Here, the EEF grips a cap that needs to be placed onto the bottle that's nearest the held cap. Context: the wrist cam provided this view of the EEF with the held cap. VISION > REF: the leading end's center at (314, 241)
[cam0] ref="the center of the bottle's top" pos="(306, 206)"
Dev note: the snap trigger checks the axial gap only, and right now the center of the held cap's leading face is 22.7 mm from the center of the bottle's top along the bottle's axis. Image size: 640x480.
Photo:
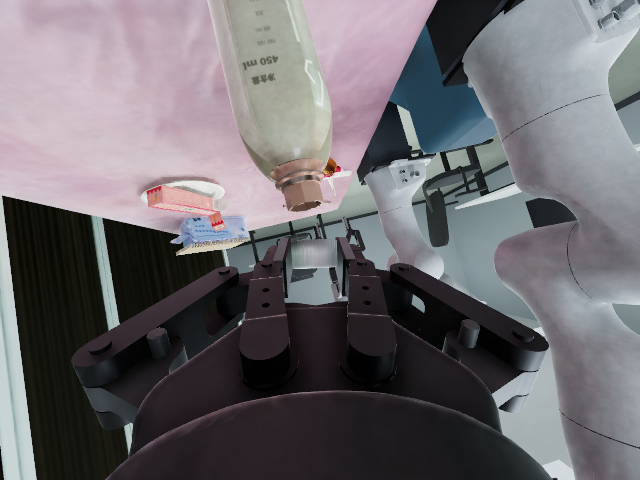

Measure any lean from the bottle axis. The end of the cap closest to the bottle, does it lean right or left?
It leans right.
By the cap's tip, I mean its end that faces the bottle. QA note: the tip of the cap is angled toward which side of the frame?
Right
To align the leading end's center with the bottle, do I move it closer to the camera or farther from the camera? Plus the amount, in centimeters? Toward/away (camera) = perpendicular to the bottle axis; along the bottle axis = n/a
Hard to tell from this view: somewhere between 0.50 cm closer and 0.60 cm farther. I'd look again from closer, or from another side.
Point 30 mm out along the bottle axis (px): (317, 252)
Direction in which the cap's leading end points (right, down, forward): [-0.04, -0.99, 0.10]
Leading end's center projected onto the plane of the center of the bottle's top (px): (305, 207)
